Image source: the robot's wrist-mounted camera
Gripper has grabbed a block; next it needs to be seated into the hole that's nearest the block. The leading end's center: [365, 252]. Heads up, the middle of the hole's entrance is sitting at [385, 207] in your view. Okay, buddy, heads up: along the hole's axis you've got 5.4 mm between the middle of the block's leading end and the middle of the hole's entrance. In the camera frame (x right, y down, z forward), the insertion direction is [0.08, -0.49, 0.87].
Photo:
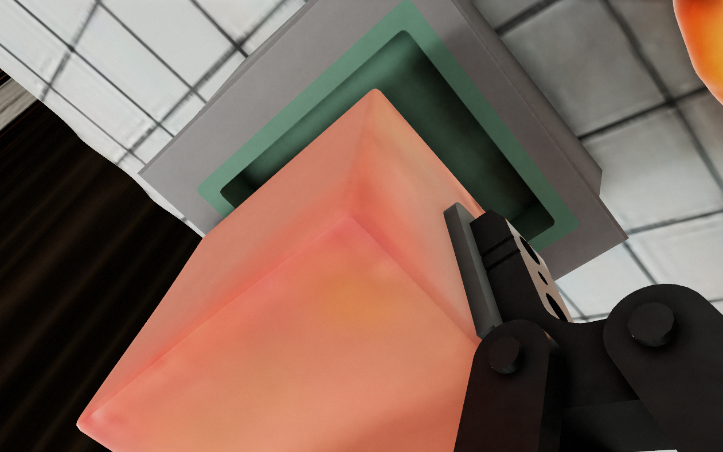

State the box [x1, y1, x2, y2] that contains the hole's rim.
[217, 27, 558, 338]

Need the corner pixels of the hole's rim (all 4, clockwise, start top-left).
[217, 192], [404, 27], [558, 224], [372, 338]

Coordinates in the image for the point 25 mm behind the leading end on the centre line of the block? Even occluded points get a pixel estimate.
[358, 304]

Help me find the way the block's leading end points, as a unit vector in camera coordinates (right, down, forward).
[0.08, -0.49, 0.87]

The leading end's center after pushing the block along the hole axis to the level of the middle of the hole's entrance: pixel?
[366, 242]

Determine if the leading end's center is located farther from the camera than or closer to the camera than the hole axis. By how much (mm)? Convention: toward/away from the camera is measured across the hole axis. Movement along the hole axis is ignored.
12.3 mm farther

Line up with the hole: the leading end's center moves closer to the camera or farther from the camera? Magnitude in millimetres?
12.3 mm closer

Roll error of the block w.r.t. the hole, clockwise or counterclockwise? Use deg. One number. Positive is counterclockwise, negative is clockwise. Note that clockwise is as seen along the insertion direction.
0.9
